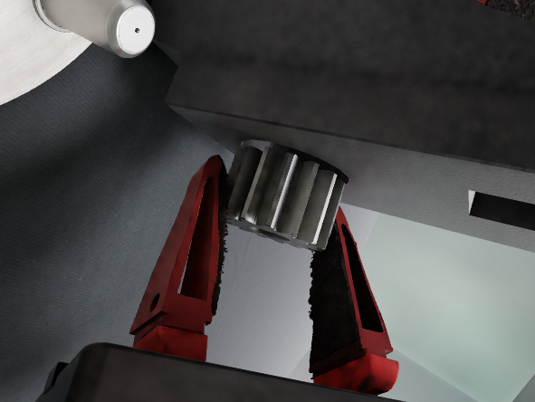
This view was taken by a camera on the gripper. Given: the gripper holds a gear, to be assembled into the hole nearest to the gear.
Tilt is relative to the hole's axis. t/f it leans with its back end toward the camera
true

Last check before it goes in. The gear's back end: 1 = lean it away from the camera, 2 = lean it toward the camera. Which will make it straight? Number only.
1

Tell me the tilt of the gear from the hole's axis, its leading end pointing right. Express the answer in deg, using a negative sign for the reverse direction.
-1

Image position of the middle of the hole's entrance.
[294, 164]

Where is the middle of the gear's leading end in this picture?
[290, 169]

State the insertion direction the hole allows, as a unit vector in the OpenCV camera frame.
[0.32, -0.94, 0.14]

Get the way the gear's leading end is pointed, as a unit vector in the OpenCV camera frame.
[0.30, -0.93, 0.19]

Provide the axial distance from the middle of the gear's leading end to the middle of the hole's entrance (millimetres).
3.0 mm

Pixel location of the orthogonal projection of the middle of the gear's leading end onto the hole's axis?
[291, 171]

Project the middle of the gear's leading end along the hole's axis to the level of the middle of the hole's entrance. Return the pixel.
[293, 162]
